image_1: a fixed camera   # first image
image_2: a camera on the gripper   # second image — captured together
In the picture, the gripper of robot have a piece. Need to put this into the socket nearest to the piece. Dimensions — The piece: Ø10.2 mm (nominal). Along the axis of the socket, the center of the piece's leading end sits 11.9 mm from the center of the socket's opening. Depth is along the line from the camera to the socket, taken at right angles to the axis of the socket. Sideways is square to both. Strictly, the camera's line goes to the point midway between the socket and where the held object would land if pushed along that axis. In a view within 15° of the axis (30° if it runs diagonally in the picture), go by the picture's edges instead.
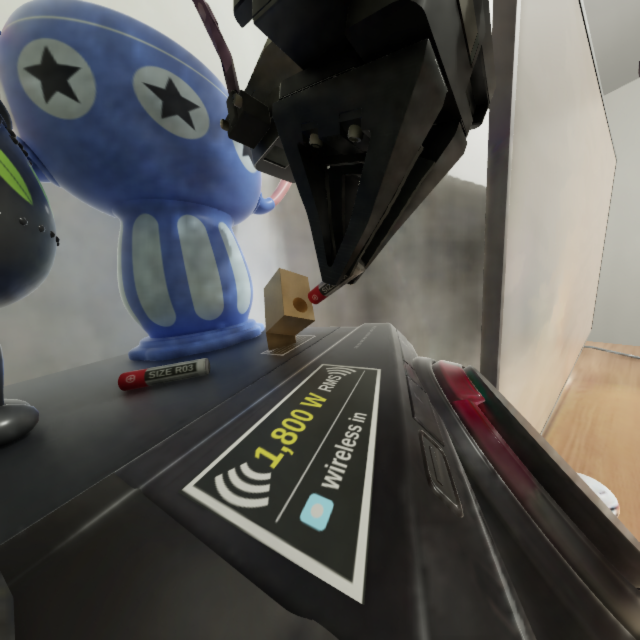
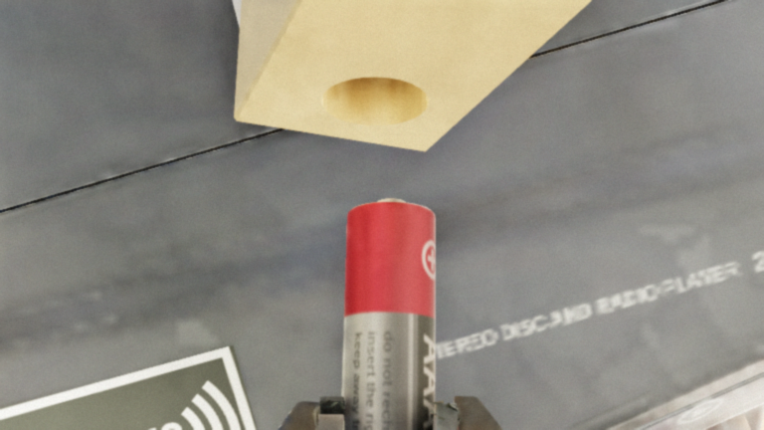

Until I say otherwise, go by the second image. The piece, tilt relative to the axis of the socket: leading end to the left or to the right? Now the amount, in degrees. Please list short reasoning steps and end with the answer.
Leading end at (391, 202)
20 mm back along its center line: (388, 375)
If it were straight, that would be at (391, 373)
The difference has a component of 2.7 px to the left
At about 9.09 px/mm, that's 2.7 / 9.09 = 0.3 mm
Its tail end leans asin(0.3 / 20) = 1° that way, so its leading end points to the right
Final answer: 1 degree right
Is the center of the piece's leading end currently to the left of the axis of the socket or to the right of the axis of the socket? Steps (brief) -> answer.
Leading end at (391, 202), socket at (375, 102)
Gap along the axis ≈ 11.9 mm
Pushed straight in, it lands at (391, 110)
Its miss has a component of 16.6 px to the right
Scale that way ≈ 8.32 px/mm
Offset = 16.6 / 8.32 = 2.0 mm
Final answer: right
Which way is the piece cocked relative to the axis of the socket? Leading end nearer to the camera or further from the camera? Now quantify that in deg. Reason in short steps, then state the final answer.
If it were straight, the piece would be seen about 70° from end-on
It's seen about 73° from end-on
Its tail end leans 73 - 70 = 3° further from the camera, so its leading end points nearer to the camera
Final answer: 3 degrees nearer
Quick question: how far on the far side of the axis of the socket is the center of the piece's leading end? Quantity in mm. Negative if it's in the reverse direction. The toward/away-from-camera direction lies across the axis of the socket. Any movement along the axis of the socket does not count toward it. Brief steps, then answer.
The second image: leading end at (391, 202), socket at (375, 102)
The first image: leading end at (312, 298), socket at (300, 304)
Let g be the gap along the axis, d the offset away from the second image's camera, and s the offset to the right in the second image
s ≈ 2.0 mm
In the second image it looks 11.5 mm out along the axis: 0.89 g + 0.45 d = 11.5
In the first image it looks 2.6 mm across the axis (down is positive): 0.92 d + 0.4 s = 2.6
Solving: g = 11.9 mm, d = 2.0 mm
Final answer: 2.0
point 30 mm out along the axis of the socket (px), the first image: (324, 282)
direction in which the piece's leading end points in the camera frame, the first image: [-0.61, 0.37, 0.70]
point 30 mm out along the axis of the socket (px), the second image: (373, 353)
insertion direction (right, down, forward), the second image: [0.00, -0.94, 0.33]
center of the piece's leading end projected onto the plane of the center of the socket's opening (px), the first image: (303, 306)
